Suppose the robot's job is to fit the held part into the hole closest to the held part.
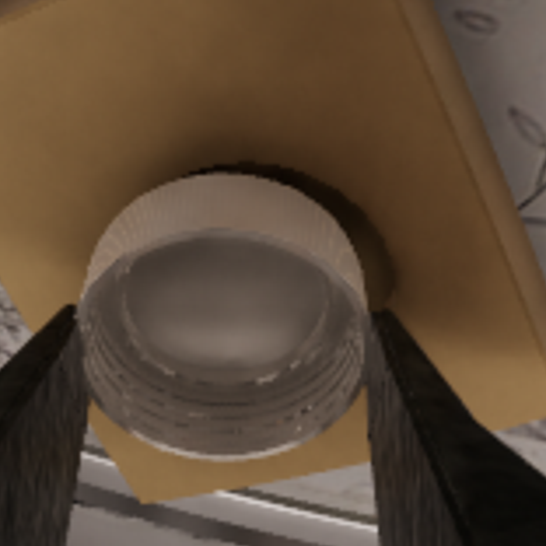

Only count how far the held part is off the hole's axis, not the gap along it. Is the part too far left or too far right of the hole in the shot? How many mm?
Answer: Left, 4.5 mm

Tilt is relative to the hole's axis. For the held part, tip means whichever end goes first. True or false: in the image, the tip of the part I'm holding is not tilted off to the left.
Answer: False

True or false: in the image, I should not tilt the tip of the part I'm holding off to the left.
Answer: True

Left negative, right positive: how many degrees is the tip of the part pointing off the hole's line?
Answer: -11°
